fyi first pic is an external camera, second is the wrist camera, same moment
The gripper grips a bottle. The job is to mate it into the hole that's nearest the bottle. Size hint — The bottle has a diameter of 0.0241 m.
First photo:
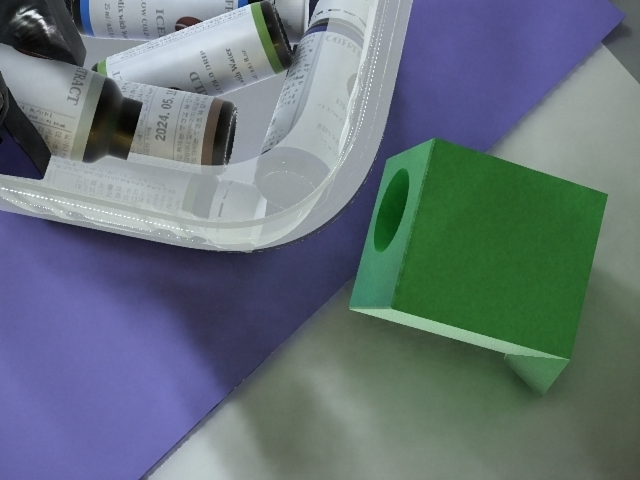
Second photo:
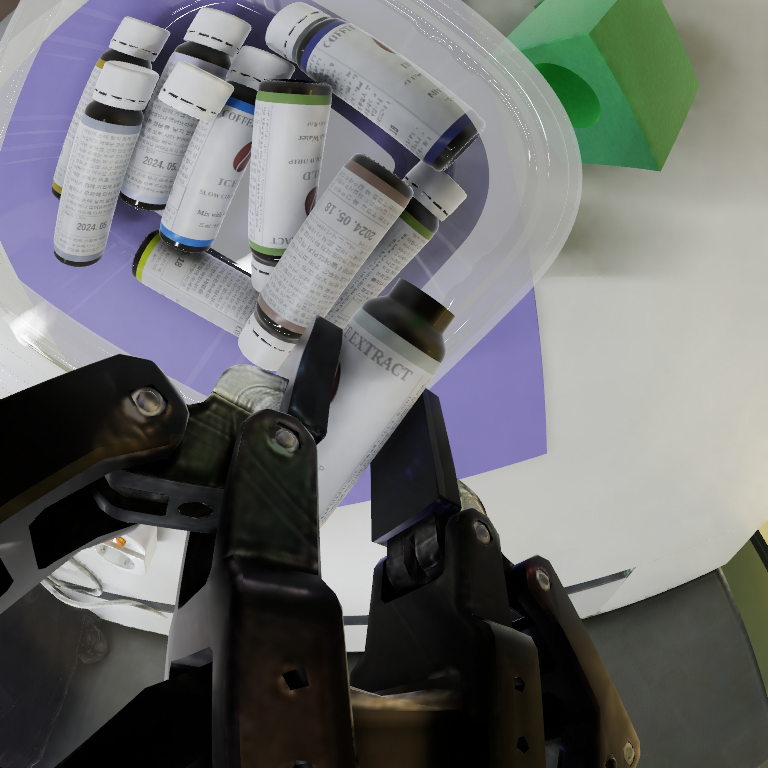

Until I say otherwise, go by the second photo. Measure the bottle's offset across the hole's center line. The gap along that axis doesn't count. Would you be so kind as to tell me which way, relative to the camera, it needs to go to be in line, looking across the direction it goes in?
Away from the camera

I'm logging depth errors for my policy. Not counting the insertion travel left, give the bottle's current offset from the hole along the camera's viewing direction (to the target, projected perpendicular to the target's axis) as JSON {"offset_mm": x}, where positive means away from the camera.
{"offset_mm": -2}

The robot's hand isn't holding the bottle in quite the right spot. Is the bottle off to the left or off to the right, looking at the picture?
It's off to the right.

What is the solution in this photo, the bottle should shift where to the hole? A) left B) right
A
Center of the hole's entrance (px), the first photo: (391, 210)
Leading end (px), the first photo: (134, 131)
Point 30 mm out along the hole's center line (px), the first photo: (290, 179)
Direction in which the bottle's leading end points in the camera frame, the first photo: [0.94, 0.27, 0.21]
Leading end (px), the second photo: (427, 297)
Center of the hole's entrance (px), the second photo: (561, 96)
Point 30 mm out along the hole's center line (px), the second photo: (513, 161)
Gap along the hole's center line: 74 mm
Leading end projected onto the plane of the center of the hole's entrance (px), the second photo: (570, 97)
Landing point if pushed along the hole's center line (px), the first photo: (394, 211)
